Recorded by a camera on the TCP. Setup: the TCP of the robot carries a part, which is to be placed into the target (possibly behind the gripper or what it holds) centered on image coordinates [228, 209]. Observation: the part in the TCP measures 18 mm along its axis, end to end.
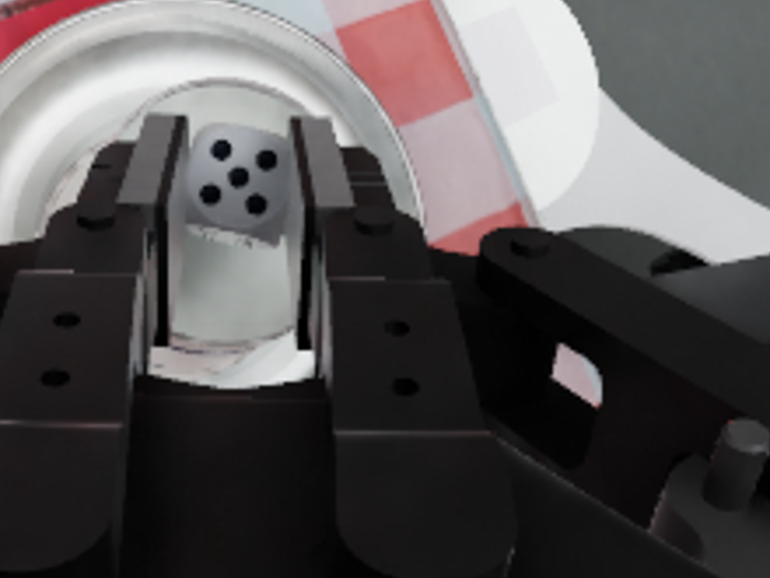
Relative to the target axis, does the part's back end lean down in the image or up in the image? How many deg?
Up, 1°
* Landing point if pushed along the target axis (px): (224, 207)

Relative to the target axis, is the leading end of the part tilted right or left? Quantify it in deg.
Right, 12°

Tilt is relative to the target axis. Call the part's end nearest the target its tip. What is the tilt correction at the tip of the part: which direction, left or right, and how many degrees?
Left, 12°
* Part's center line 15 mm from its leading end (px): (238, 180)

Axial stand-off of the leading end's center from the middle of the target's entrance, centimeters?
Unclear when looking along the axis: probably 0.00 to 1.90 cm. A look from the side would help.
